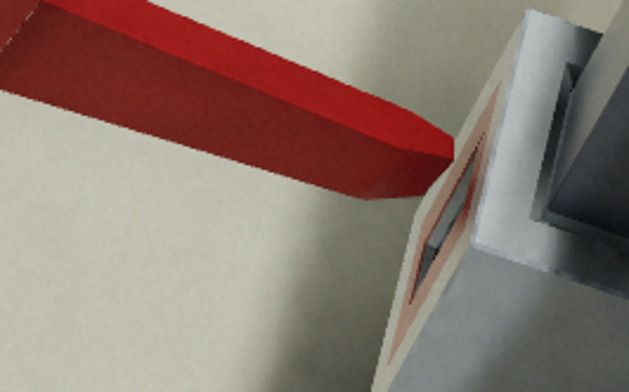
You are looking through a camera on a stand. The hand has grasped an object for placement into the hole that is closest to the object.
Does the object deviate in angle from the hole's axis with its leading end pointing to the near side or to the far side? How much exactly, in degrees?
far side, 15°
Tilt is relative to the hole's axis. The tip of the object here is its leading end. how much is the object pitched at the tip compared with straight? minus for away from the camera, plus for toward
-15°
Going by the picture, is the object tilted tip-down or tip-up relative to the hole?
tip-up
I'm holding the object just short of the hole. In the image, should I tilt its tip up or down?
Down
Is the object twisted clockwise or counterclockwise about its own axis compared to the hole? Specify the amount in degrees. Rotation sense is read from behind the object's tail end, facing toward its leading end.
counterclockwise, 3°
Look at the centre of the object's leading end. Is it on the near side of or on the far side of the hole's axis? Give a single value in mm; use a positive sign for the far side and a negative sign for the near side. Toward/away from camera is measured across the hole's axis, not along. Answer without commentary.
-2
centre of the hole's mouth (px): (445, 224)
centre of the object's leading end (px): (438, 169)
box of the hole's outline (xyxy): [414, 151, 476, 296]
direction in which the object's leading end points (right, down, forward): [0.90, 0.26, 0.35]
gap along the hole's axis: 2 mm
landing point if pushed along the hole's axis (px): (464, 177)
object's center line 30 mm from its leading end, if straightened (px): (55, 39)
